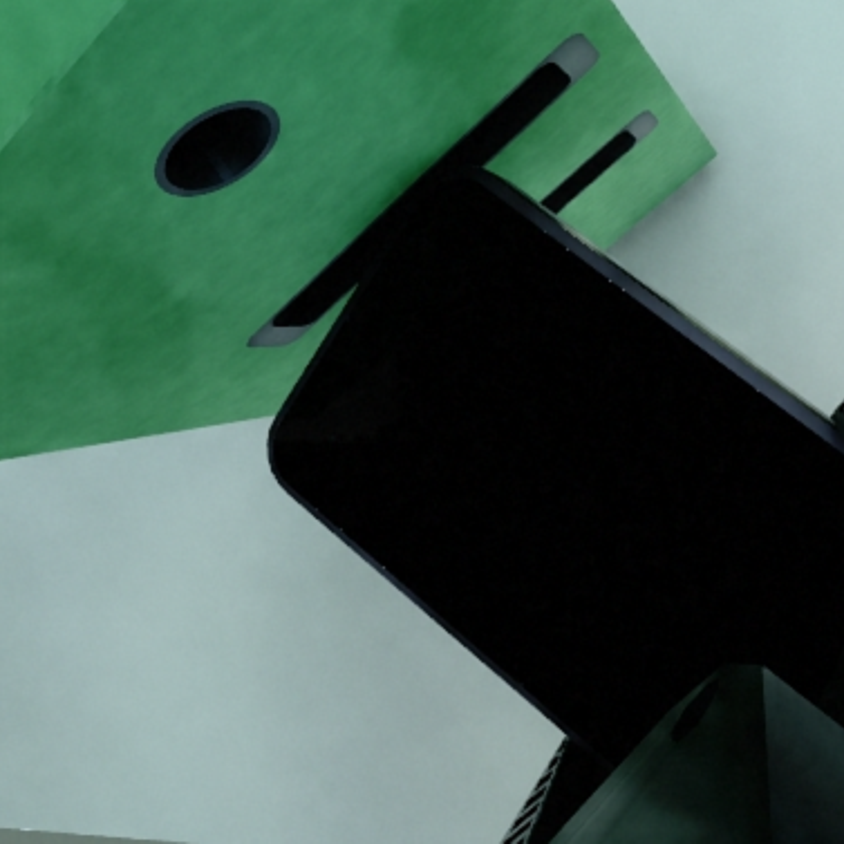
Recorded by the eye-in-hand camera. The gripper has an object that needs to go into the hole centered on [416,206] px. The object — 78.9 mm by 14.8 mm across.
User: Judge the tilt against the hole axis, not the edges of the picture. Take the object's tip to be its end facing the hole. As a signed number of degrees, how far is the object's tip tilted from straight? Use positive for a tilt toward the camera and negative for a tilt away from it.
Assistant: -5°
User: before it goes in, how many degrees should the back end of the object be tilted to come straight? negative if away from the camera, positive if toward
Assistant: -5°
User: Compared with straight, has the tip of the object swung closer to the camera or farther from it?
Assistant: farther
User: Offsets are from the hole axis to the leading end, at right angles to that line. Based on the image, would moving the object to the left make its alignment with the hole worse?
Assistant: Yes
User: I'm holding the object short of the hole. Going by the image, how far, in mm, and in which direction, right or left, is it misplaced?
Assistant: 22.8 mm, left
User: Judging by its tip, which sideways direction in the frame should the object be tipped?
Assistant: Right
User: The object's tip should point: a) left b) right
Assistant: b
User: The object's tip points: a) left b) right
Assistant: a
